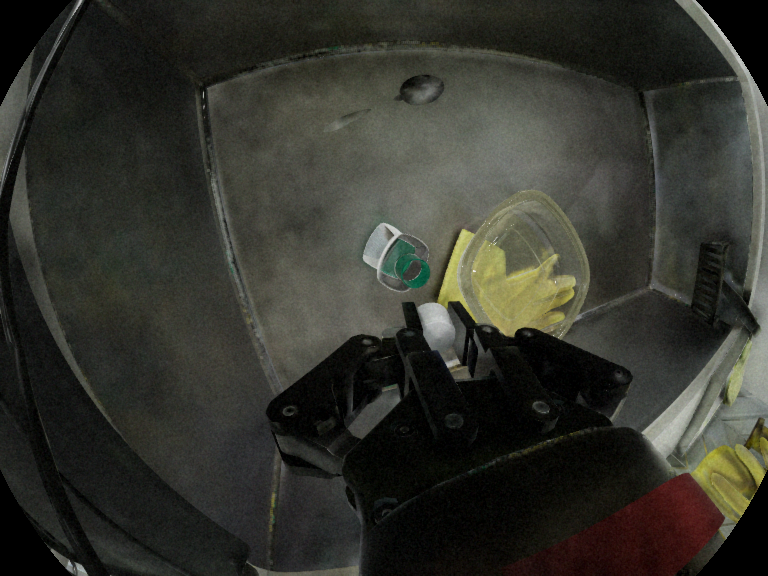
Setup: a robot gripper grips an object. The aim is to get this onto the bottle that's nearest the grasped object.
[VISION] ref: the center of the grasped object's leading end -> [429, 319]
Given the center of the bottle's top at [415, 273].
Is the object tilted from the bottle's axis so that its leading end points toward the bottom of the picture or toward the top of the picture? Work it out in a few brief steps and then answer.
Leading end at [429, 319]
10 mm back along its center line: [432, 329]
If it were straight, that would be at [435, 326]
The difference has a component of 3.1 px toward the bottom of the picture
At about 1.64 px/mm, that's 3.1 / 1.64 = 1.9 mm
Its back end leans asin(1.9 / 10) = 11° that way, so its leading end points toward the top of the picture
Final answer: Up
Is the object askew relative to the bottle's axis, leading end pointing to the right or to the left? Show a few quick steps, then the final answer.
Leading end at [429, 319]
10 mm back along its center line: [432, 329]
If it were straight, that would be at [435, 326]
The difference has a component of 2.3 px to the left
At about 1.7 px/mm, that's 2.3 / 1.7 = 1.4 mm
Its back end leans asin(1.4 / 10) = 8° that way, so its leading end points to the right
Final answer: Right
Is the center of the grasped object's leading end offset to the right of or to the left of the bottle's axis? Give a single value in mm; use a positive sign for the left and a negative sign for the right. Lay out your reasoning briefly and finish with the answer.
Leading end at [429, 319], bottle at [415, 273]
Gap along the axis ≈ 31.5 mm
Pushed straight on, it lands at [413, 301]
Its miss has a component of 1.1 px to the left
Scale that way ≈ 1.43 px/mm
Offset = 1.1 / 1.43 = 0.8 mm
Final answer: 0.8
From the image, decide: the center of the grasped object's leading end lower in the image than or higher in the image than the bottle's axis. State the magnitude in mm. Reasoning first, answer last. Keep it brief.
Leading end at [429, 319], bottle at [415, 273]
Gap along the axis ≈ 31.5 mm
Pushed straight on, it lands at [413, 301]
Its miss has a component of 27.7 px toward the bottom of the picture
Scale that way ≈ 1.43 px/mm
Offset = 27.7 / 1.43 = 19.4 mm
Final answer: Lower, 19.4 mm
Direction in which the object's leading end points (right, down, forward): [-0.06, -0.47, 0.88]
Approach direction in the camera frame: [-0.20, -0.29, 0.94]
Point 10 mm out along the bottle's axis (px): [420, 277]
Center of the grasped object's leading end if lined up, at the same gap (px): [432, 287]
